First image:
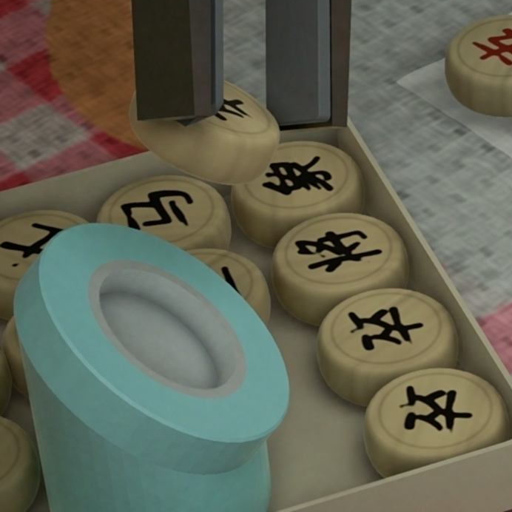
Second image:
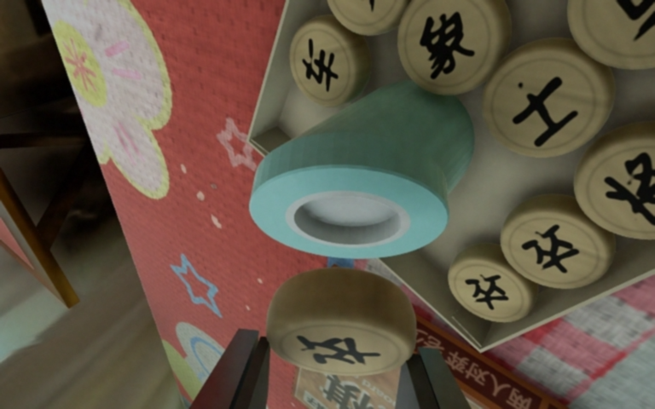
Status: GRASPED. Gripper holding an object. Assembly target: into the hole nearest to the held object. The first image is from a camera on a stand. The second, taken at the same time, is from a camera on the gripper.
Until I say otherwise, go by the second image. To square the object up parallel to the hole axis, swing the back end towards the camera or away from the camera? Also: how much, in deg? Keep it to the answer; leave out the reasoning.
away, 12.9°
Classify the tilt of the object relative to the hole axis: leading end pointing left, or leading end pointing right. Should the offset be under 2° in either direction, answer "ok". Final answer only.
ok
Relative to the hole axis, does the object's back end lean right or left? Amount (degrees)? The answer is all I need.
left, 0.5°
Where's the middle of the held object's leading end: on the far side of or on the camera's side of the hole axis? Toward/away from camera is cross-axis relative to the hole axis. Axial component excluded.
camera's side
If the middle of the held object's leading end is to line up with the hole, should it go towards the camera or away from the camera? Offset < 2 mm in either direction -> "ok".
away
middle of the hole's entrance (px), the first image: (168,328)
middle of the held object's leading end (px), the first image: (192,150)
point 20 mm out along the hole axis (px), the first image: (224,257)
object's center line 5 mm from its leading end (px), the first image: (202,127)
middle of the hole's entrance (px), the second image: (347,223)
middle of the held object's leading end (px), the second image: (342,299)
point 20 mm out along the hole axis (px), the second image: (343,291)
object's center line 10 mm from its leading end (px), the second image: (339,347)
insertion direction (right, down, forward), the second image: [0.08, -0.87, 0.49]
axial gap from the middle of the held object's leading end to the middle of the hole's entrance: 0.028 m
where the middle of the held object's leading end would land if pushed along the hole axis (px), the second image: (349,184)
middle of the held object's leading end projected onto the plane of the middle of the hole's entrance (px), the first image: (115,249)
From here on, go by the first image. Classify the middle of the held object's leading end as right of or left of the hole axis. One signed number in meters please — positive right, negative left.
-0.017
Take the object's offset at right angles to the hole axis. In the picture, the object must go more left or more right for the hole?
More right
